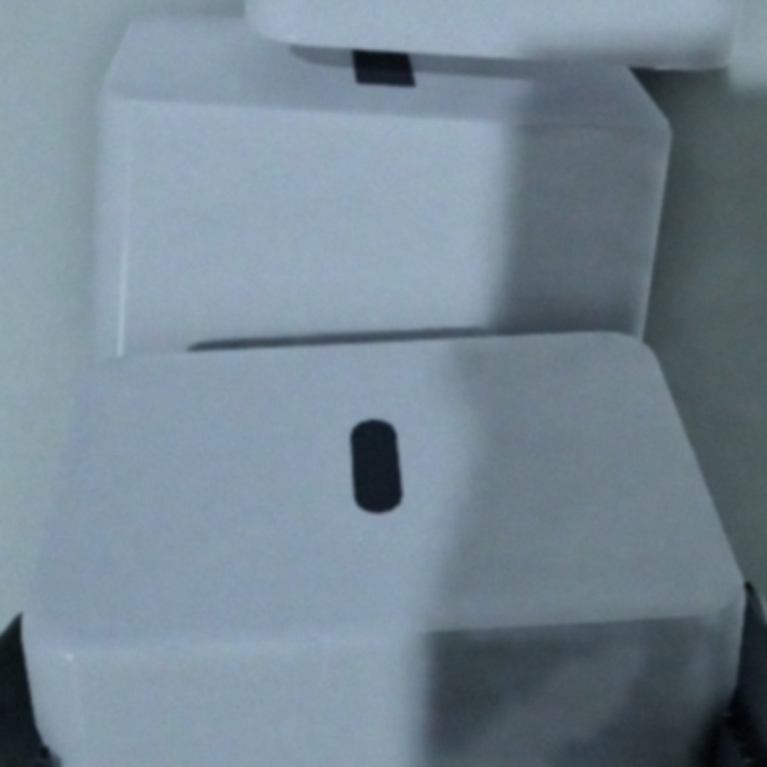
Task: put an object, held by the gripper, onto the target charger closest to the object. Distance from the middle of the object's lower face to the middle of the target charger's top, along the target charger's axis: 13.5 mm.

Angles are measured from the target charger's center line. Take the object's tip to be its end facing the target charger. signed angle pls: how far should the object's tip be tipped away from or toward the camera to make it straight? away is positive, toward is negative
+8°
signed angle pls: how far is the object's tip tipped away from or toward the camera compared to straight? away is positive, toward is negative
-8°
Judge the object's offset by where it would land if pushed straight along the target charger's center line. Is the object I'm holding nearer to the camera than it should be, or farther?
It's farther than it should be.
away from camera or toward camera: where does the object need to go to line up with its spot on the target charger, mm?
toward camera, 3.8 mm
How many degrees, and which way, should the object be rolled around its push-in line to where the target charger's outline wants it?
6° clockwise.
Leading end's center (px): (372, 570)
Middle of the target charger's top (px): (363, 429)
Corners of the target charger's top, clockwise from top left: (103, 94), (672, 129), (588, 719), (81, 701)
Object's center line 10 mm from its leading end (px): (380, 678)
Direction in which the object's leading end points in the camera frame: [-0.05, -0.38, 0.92]
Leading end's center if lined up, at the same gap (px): (370, 527)
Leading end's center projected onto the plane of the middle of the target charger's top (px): (364, 469)
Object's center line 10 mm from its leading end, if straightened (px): (379, 663)
